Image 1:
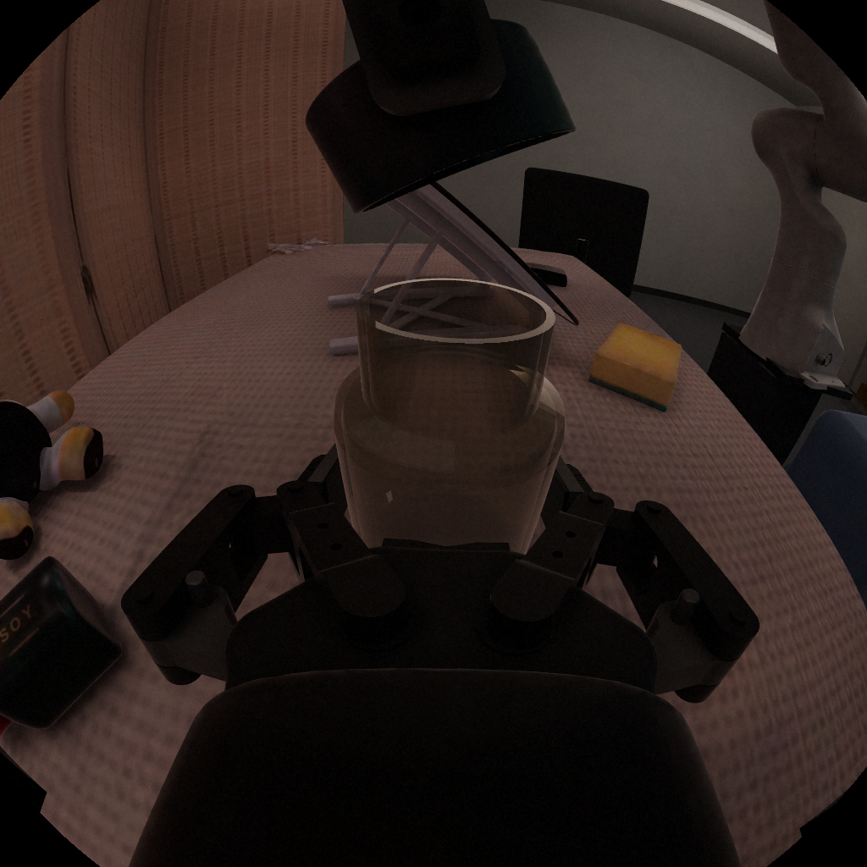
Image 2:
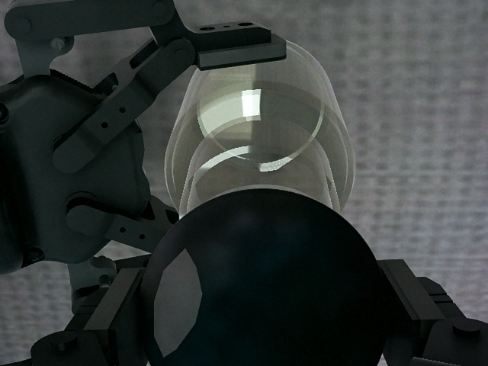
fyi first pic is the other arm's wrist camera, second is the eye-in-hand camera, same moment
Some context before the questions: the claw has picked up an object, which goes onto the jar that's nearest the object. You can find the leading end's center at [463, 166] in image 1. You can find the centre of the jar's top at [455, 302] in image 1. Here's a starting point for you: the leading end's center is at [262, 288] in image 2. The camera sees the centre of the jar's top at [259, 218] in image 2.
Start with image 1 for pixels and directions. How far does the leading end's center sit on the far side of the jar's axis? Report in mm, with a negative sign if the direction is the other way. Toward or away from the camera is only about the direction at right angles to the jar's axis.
0.9
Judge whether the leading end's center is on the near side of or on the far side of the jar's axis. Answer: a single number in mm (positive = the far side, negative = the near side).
0.9
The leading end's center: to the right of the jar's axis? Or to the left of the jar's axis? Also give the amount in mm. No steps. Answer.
0.4 mm right
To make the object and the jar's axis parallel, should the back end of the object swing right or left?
Right
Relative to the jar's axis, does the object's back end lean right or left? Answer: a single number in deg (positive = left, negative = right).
26.0
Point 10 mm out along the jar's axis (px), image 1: [457, 268]
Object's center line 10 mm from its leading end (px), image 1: [447, 133]
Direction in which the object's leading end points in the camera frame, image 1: [0.42, 0.73, 0.54]
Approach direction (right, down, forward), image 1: [-0.02, 0.79, 0.62]
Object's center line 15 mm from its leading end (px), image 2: [262, 301]
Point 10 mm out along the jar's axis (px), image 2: [259, 234]
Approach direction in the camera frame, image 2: [0.02, -0.47, 0.88]
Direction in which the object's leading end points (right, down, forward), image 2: [0.03, -0.03, 1.00]
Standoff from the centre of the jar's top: 37.7 mm
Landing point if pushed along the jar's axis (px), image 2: [262, 219]
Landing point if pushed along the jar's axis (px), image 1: [457, 301]
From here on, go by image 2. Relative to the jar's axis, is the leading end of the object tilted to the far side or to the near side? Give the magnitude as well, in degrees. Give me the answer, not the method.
26.0 degrees to the far side
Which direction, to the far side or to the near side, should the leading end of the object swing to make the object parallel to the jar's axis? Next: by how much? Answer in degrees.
26.0 degrees to the near side
